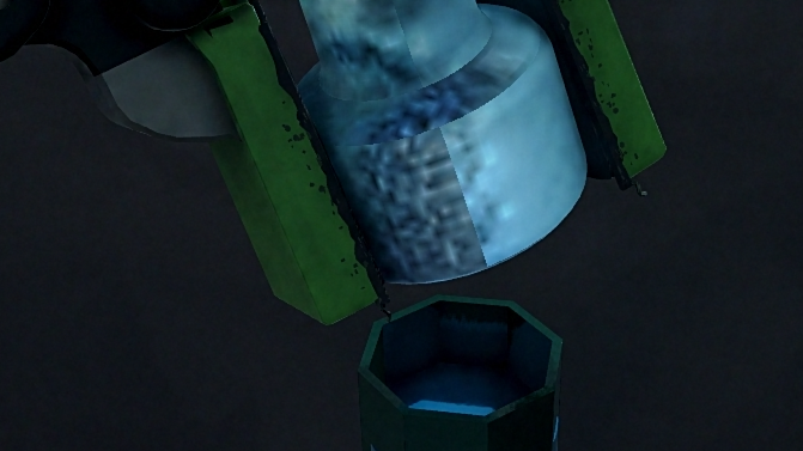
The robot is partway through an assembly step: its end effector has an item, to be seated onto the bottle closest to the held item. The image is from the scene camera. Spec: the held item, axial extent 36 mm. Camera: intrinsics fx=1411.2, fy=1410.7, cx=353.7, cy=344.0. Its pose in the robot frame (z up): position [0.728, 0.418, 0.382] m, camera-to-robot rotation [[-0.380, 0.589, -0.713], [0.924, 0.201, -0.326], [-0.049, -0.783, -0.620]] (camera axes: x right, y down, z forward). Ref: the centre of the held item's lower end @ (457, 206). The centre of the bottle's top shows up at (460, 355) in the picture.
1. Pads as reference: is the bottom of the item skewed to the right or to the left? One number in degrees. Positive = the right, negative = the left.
1

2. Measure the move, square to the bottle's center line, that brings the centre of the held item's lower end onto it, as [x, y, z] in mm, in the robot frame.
[0.2, 0.5, 0.0]

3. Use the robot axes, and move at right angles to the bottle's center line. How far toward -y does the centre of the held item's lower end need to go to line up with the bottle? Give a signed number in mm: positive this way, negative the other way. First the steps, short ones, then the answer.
Move to the right ≈ 0.4 mm, along [-0.33, 0.94, 0.00]
Move further from the camera ≈ -0.3 mm, along [-0.94, -0.33, 0.00]
y: 0.4 × 0.94 + -0.3 × -0.33 = 0.5 mm
=> -0.5

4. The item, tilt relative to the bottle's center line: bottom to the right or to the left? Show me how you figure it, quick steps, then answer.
Bottom at (457, 206)
20 mm back along its center line: (411, 72)
If it were straight, that would be at (456, 66)
The difference has a component of 45.6 px to the left
At about 8.27 px/mm, that's 45.6 / 8.27 = 5.5 mm
Its top leans asin(5.5 / 20) = 16° that way, so its bottom points to the right
=> right

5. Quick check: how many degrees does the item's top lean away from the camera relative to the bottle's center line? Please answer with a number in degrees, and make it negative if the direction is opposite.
1

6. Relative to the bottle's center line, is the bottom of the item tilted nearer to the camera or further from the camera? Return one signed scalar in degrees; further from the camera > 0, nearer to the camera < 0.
-1

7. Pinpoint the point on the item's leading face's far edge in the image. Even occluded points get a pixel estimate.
(457, 139)

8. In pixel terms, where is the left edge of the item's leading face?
(331, 238)

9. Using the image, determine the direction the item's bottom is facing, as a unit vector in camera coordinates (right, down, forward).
[0.32, 0.76, 0.57]

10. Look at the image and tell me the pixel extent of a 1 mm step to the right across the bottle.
7.2

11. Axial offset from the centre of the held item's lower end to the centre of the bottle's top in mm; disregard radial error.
24.5 mm

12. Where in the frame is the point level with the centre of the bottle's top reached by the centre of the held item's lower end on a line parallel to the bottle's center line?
(458, 353)
